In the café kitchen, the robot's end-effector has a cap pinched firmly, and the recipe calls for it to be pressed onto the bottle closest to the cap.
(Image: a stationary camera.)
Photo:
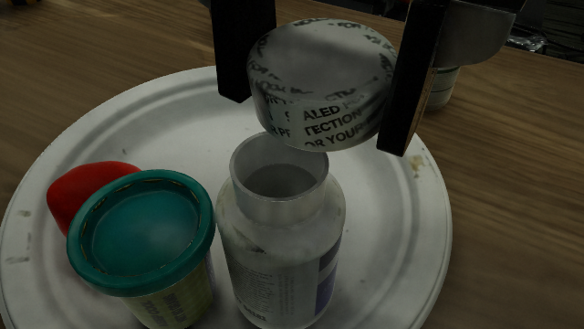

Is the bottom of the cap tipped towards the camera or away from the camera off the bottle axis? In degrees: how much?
away, 2.6°
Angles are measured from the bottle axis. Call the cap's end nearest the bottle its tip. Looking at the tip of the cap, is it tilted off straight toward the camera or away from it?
Away
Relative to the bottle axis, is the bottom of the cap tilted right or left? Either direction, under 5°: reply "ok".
ok
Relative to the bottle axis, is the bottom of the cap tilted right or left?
right
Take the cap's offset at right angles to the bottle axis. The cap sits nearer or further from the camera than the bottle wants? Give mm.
Further, 6.5 mm.
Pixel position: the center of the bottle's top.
(279, 162)
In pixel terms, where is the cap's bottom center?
(322, 106)
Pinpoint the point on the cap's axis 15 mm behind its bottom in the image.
(322, 62)
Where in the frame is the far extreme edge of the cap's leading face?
(320, 66)
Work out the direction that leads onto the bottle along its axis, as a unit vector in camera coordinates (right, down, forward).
[0.00, 0.69, 0.73]
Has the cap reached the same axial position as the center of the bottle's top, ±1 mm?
no
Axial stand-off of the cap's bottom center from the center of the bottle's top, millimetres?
17.1 mm
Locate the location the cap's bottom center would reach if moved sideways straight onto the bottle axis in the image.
(277, 119)
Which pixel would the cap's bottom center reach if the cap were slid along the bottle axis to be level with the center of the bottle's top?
(319, 148)
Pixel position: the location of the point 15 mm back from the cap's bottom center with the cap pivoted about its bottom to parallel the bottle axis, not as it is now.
(325, 60)
